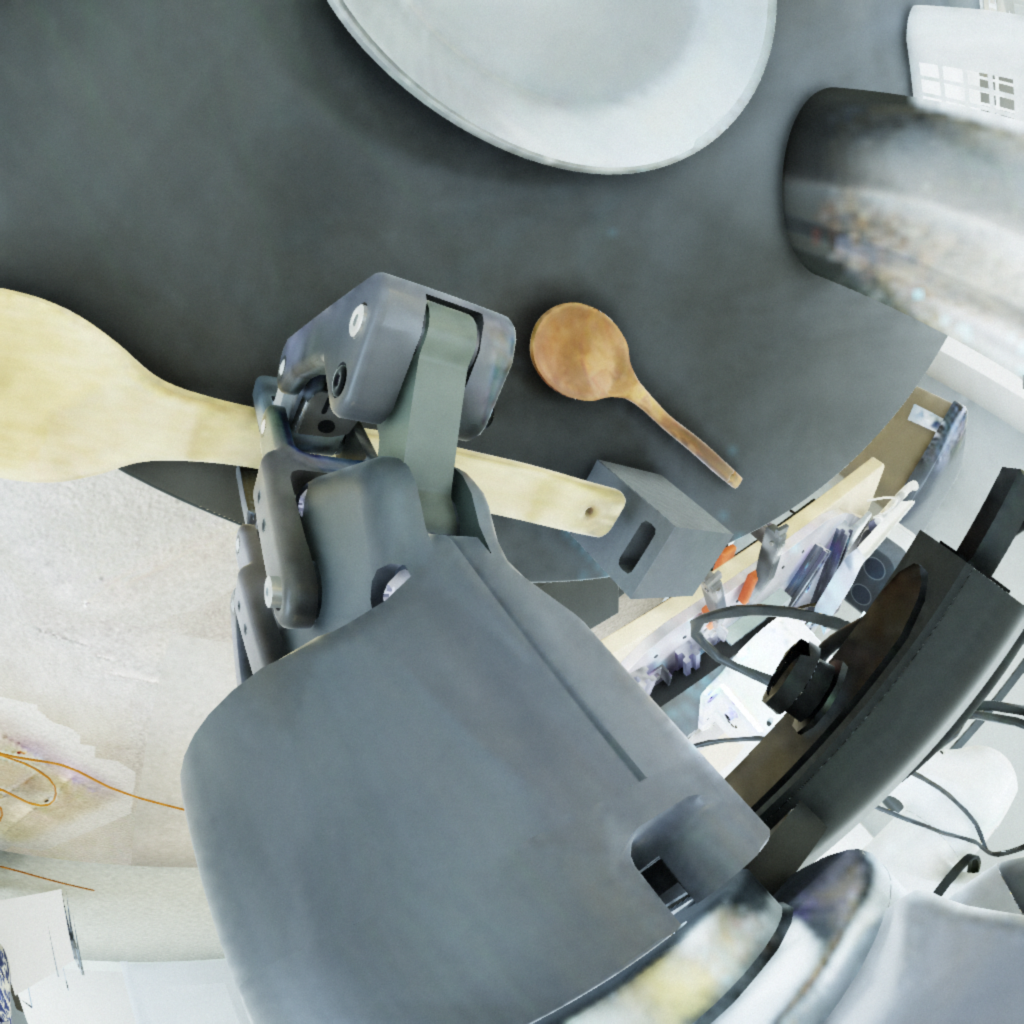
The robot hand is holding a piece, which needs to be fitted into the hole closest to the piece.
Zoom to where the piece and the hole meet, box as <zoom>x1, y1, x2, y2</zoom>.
<zoom>400, 390, 660, 650</zoom>
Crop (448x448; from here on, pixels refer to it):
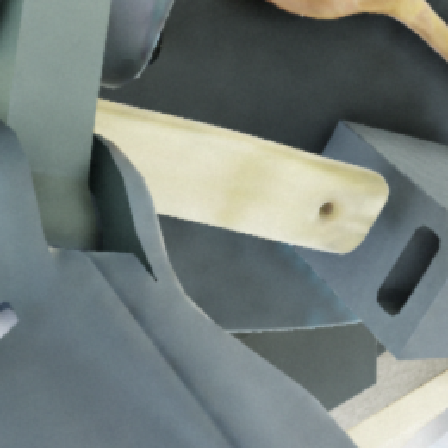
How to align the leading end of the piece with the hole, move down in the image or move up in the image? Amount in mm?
14.1 mm down
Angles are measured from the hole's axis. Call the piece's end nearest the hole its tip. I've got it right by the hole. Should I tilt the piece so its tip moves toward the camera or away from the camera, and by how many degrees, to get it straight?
Tip away from the camera, 3.9°
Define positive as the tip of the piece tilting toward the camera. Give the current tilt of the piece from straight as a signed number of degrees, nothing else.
3.9
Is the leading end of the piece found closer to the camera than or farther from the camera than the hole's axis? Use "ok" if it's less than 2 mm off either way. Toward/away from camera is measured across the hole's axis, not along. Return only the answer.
Farther
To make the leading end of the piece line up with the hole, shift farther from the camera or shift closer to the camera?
Closer
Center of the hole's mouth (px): (407, 271)
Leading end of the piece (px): (370, 216)
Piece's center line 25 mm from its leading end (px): (302, 201)
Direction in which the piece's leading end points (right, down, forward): [0.82, 0.15, 0.55]
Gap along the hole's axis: 15.1 mm
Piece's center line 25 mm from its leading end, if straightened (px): (306, 207)
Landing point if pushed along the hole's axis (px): (405, 220)
